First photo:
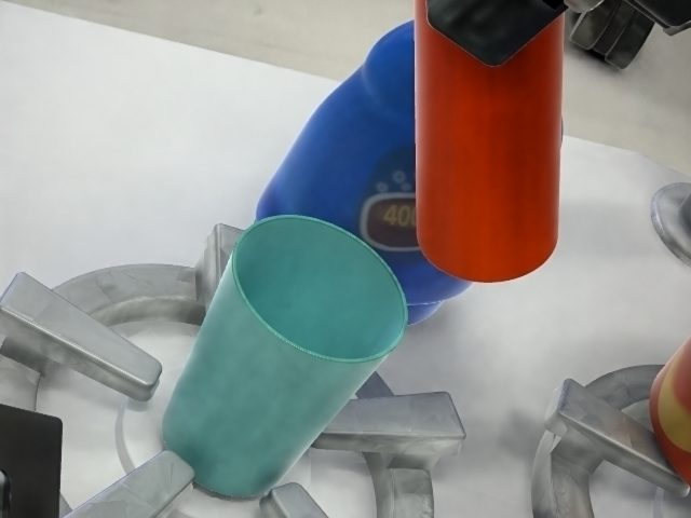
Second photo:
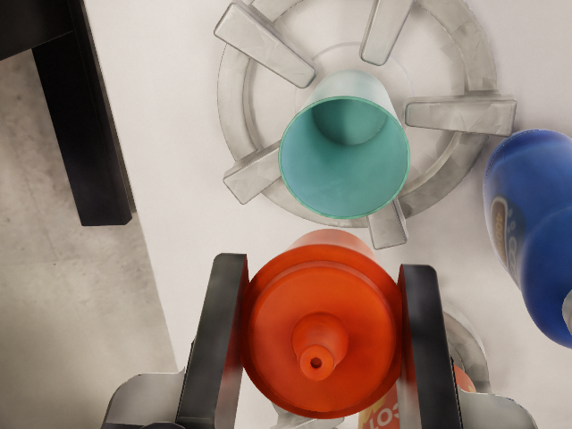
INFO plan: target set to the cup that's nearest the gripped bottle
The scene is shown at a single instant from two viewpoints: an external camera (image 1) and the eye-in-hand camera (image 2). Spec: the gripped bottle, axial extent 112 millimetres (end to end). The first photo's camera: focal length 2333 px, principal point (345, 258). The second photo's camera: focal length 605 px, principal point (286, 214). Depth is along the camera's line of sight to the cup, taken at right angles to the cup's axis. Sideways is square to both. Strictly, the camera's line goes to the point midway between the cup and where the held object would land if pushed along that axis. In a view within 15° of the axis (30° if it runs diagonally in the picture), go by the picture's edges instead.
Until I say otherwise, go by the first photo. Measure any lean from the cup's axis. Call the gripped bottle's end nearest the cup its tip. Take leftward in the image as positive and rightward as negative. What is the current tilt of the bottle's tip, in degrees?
-24°
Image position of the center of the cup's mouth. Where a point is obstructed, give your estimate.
(321, 287)
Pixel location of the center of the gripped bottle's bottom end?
(487, 235)
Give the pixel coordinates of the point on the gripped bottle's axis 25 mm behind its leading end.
(487, 160)
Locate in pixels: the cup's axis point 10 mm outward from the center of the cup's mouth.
(336, 261)
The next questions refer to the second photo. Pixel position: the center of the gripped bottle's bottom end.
(328, 279)
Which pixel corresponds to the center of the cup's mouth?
(343, 160)
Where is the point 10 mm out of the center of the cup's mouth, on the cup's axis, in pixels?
(342, 171)
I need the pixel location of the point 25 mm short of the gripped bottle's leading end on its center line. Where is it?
(327, 289)
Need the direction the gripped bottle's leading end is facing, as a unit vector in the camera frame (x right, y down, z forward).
[0.09, -0.01, 1.00]
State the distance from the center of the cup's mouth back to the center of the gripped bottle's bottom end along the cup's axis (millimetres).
35.0
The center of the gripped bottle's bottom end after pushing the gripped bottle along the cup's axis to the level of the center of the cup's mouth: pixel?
(334, 231)
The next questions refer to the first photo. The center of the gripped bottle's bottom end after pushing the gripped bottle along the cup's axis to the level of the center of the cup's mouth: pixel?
(427, 324)
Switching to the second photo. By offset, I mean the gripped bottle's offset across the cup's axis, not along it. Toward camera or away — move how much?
29.8 mm toward the camera.
